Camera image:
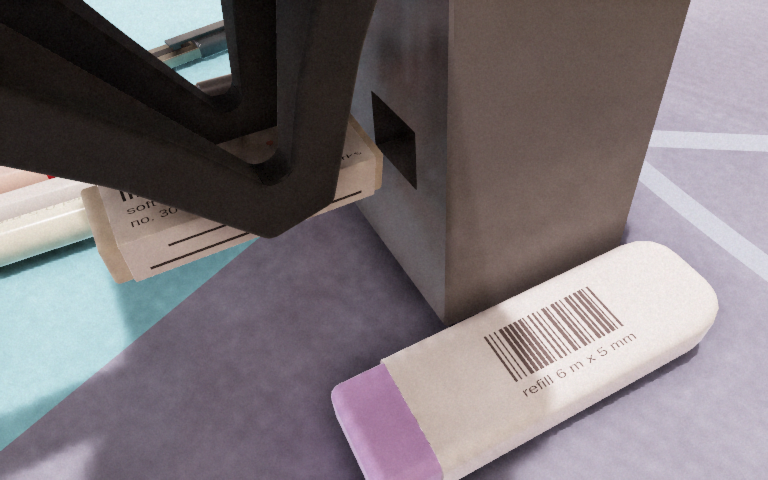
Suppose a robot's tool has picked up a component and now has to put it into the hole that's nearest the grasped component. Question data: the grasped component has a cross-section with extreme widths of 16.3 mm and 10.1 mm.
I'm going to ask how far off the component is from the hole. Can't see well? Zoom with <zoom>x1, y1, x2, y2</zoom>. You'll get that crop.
<zoom>50, 0, 510, 460</zoom>
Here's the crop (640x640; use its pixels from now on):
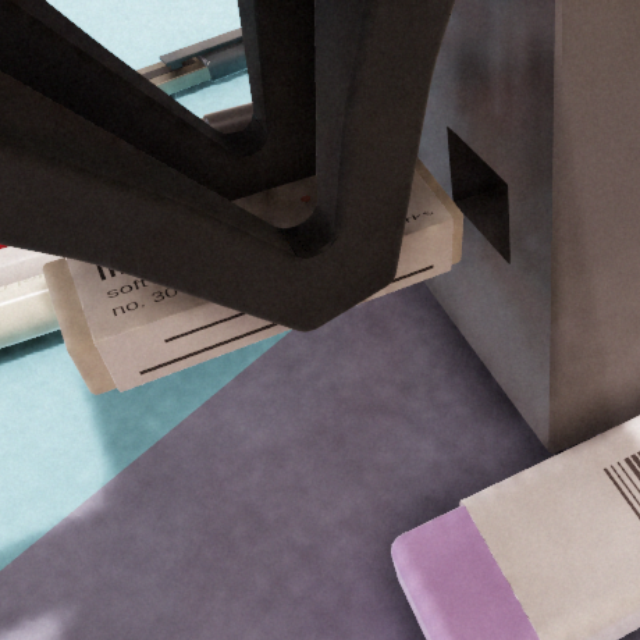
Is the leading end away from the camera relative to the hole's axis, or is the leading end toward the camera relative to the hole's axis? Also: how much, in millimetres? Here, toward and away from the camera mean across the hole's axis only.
0 mm
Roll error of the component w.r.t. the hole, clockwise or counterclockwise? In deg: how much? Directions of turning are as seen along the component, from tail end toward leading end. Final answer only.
Clockwise, 11°
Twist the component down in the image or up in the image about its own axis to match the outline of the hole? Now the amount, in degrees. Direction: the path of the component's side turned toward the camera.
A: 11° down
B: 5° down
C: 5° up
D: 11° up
D
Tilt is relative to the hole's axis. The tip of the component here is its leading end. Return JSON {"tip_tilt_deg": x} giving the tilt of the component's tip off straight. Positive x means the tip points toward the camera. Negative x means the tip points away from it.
{"tip_tilt_deg": -3}
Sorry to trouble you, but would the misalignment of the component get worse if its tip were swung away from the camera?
Yes
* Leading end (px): (438, 205)
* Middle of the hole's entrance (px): (477, 193)
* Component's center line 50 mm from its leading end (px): (74, 327)
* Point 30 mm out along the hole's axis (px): (277, 256)
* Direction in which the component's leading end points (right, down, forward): [0.87, -0.35, 0.34]
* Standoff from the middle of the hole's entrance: 6 mm
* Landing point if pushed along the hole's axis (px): (476, 193)
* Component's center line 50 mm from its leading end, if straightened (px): (73, 318)
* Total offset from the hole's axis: 0 mm
